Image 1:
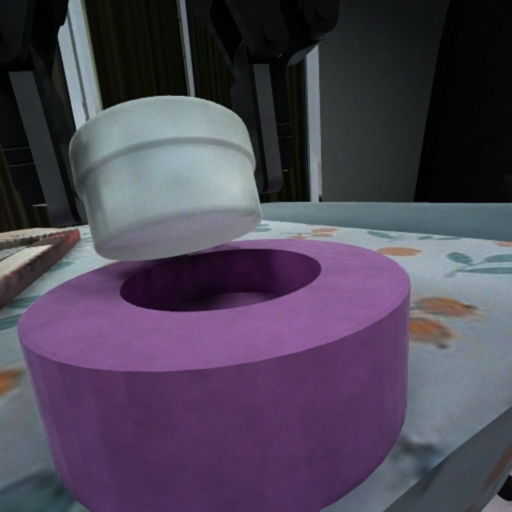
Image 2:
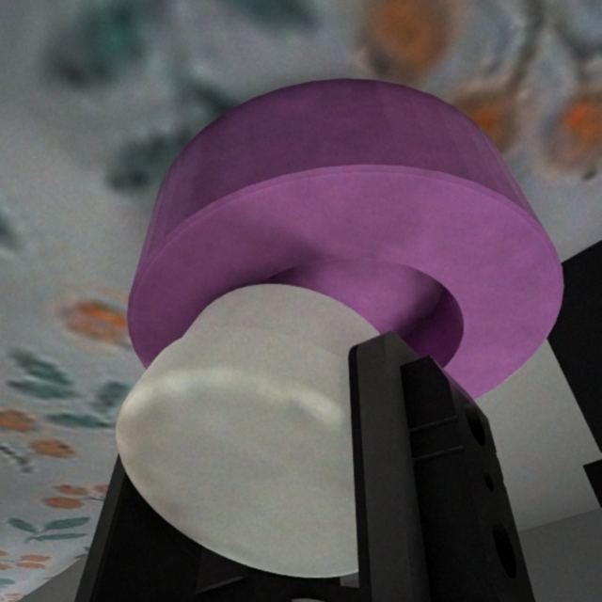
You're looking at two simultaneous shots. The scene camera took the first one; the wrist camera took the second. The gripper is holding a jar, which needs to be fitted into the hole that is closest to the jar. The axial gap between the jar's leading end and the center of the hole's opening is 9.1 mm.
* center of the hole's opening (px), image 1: [223, 270]
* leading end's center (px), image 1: [185, 240]
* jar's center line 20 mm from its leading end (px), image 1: [171, 180]
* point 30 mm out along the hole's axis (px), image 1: [211, 167]
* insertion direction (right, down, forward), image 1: [0.08, 0.97, 0.23]
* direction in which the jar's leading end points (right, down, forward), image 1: [0.25, 0.96, -0.10]
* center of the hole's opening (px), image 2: [342, 347]
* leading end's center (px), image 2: [294, 379]
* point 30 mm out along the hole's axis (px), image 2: [356, 469]
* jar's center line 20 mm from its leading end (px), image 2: [268, 449]
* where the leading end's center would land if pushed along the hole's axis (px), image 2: [293, 346]
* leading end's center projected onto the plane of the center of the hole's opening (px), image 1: [189, 269]
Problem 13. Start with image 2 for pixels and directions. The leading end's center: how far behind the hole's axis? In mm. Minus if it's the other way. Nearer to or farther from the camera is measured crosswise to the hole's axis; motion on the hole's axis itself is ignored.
-1.8
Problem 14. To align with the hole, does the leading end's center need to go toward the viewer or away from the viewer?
away
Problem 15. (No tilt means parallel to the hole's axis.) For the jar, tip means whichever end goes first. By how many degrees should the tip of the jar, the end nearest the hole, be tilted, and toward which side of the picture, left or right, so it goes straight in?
14.6° to the left
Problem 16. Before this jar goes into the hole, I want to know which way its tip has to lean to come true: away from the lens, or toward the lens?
Toward the lens
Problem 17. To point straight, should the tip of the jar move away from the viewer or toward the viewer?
toward
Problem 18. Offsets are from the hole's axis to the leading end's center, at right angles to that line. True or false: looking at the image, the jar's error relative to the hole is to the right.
False
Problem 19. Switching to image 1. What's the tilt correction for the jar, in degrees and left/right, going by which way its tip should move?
6.4° left
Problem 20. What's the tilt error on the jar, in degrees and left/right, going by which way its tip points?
6.4° right
